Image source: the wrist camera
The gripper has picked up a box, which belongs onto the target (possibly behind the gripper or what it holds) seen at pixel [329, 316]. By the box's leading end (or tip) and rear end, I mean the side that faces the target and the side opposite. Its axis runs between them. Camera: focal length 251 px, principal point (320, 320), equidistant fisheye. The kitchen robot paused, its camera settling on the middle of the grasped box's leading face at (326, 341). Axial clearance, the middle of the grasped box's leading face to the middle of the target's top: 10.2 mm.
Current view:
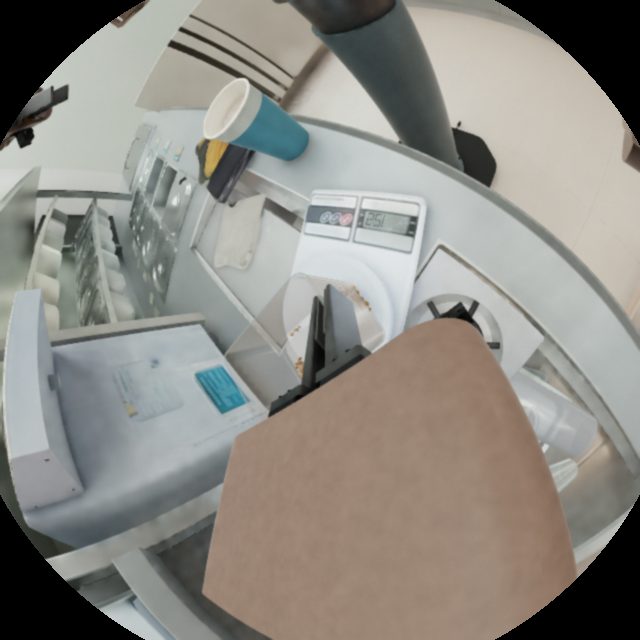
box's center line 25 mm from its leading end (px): (312, 346)
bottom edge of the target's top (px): (345, 377)
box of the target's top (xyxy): [282, 253, 390, 378]
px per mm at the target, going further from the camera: 0.8
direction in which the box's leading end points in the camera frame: [0.55, -0.12, 0.83]
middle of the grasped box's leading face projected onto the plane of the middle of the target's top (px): (331, 339)
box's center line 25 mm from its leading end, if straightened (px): (312, 345)
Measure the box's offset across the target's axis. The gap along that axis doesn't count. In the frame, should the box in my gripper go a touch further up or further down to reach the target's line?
up
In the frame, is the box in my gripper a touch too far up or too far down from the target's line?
down
